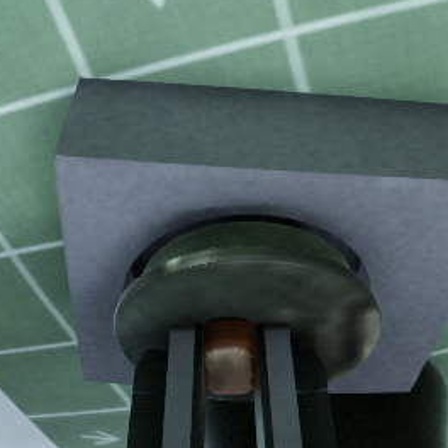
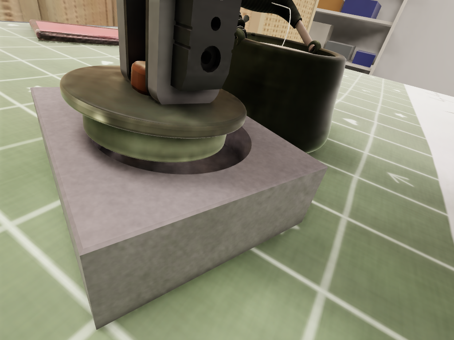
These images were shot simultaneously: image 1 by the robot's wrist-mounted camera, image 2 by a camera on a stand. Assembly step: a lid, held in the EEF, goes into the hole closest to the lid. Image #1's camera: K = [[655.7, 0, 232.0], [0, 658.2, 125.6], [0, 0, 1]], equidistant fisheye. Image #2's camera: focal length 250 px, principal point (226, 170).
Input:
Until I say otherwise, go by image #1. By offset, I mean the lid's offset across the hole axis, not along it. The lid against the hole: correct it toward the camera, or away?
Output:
away

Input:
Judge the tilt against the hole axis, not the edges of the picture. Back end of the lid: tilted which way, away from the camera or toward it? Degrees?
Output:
Away from the camera, 4°

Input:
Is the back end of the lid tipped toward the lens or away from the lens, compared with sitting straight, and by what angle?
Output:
Away from the lens, 4°

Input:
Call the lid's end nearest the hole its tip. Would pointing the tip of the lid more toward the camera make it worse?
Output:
Yes
